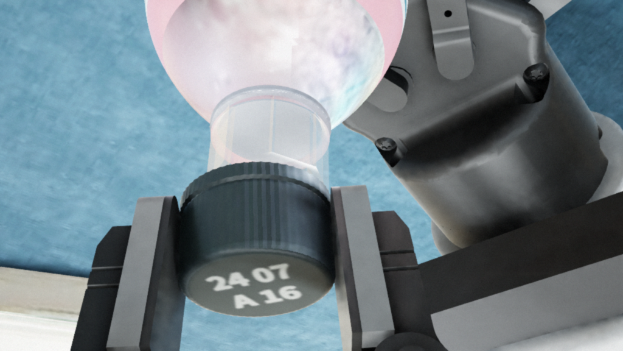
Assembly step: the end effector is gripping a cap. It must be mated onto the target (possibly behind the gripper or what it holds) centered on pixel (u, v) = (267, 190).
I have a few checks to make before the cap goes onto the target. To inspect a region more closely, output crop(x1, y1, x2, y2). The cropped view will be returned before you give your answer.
crop(180, 40, 440, 300)
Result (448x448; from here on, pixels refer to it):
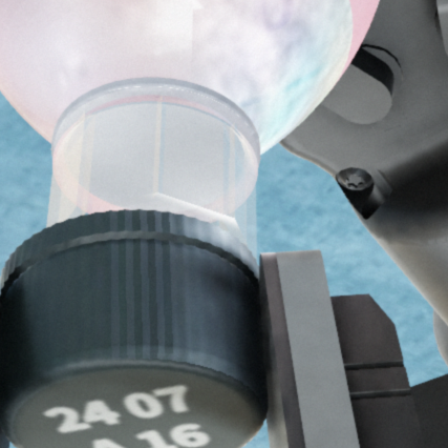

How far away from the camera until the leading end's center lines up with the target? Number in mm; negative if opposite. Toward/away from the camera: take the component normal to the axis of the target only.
0.2

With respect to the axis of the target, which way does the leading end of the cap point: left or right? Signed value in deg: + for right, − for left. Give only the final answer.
-3.6

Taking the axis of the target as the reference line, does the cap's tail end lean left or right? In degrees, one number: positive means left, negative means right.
-3.6

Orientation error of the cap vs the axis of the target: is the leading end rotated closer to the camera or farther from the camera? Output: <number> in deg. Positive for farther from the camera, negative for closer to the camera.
-1.1

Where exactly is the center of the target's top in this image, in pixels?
(151, 258)

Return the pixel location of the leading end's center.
(131, 285)

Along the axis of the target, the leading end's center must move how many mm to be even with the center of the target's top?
4.1 mm

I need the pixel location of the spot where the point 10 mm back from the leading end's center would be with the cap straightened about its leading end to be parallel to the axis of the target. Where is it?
(127, 357)
